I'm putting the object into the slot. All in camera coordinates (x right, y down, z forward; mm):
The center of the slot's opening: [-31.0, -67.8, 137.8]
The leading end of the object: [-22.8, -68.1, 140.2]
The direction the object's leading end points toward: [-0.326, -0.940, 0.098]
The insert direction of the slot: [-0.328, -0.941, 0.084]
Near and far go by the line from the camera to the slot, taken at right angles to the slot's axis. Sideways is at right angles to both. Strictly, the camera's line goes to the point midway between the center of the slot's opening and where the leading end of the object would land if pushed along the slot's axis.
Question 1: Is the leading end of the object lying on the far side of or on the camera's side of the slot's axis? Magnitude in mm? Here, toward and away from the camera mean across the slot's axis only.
far side, 2.5 mm

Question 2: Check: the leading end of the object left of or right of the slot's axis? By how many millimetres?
right, 7.9 mm

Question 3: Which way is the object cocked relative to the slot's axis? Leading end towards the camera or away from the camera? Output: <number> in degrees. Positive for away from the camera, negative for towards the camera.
1
